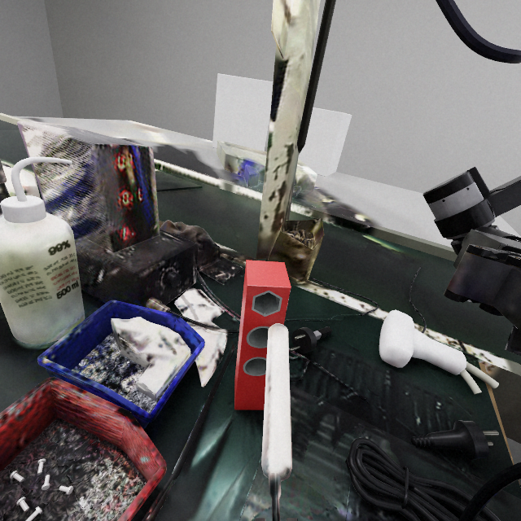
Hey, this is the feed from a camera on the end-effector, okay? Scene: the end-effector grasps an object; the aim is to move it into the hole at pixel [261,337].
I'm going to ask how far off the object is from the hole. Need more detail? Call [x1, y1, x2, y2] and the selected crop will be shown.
[220, 270, 350, 400]
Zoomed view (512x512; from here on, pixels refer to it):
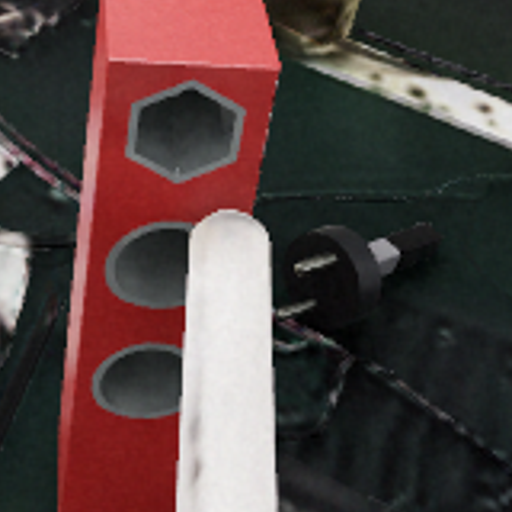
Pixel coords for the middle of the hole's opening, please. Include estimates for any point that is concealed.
(164, 267)
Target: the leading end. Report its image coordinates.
(229, 232)
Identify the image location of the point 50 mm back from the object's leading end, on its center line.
(228, 438)
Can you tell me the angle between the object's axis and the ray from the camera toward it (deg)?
45°
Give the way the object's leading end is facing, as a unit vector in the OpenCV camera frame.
[0.05, -0.52, 0.85]
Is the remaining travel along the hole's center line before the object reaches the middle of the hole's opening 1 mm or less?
yes
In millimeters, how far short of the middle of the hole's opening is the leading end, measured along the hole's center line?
1 mm
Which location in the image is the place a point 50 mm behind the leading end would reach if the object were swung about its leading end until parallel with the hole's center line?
(262, 434)
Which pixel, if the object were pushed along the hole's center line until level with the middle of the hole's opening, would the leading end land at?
(228, 230)
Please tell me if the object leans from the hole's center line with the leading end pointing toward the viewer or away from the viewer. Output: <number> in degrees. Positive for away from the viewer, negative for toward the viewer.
-1
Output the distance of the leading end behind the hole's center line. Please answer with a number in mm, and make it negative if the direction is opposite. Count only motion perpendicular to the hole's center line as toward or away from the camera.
-8
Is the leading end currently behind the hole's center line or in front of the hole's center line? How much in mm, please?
in front, 8 mm
